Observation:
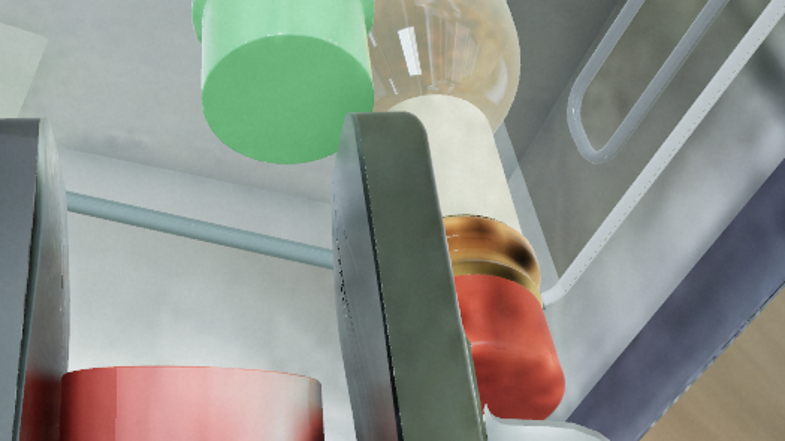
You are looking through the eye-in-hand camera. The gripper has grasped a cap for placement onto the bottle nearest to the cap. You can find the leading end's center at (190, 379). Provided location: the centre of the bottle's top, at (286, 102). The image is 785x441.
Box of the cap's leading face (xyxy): [62, 364, 321, 391]
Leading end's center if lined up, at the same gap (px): (304, 369)
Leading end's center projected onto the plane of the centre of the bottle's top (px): (201, 115)
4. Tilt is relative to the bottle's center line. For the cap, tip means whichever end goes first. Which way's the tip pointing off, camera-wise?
Toward the camera.
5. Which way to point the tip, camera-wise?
Away from the camera.
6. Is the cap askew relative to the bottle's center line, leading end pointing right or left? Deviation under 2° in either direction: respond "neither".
neither
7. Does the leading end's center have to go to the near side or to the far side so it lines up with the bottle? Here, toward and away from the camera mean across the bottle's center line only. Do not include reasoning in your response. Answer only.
Near side
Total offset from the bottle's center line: 1.1 cm
